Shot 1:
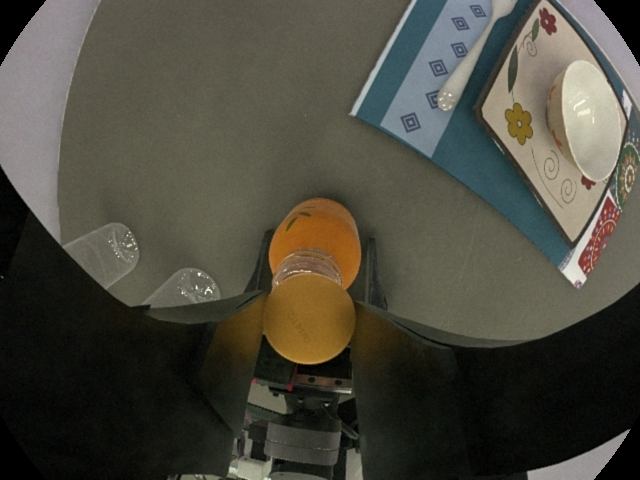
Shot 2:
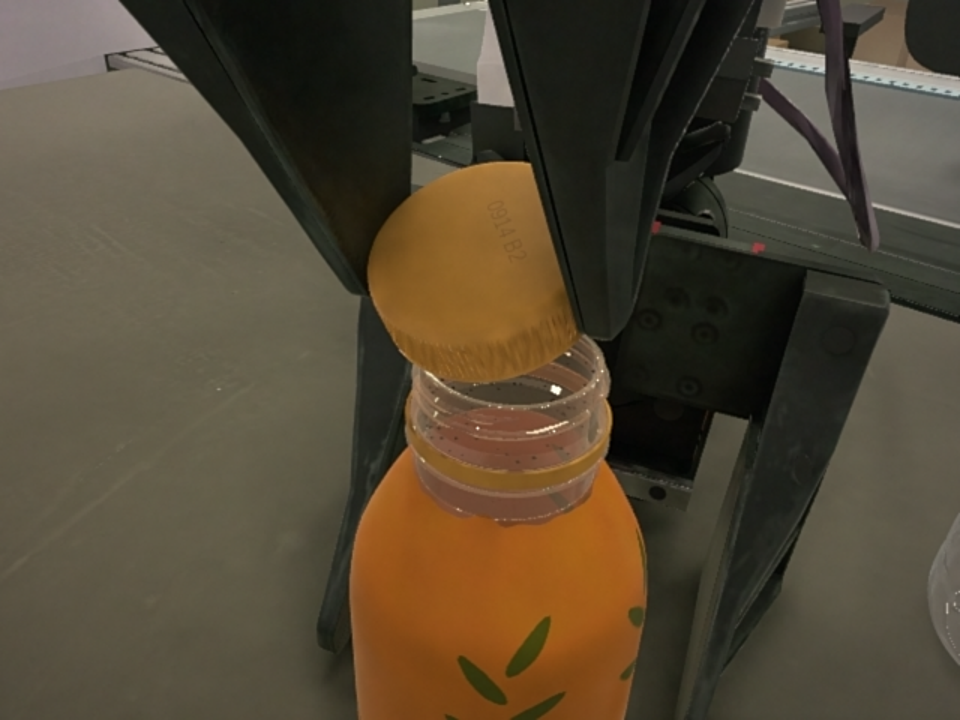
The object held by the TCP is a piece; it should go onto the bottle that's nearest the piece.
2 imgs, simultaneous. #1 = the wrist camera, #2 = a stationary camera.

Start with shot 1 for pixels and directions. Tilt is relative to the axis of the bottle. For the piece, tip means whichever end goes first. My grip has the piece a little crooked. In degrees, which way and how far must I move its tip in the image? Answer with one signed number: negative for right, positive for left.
-3°

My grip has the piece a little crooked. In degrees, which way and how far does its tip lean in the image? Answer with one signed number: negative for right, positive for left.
3°

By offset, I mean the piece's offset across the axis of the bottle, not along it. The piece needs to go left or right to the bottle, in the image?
Left

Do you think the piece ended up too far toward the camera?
Yes

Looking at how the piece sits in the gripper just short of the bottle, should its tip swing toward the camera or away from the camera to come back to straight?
Its tip should swing 28° toward the camera.
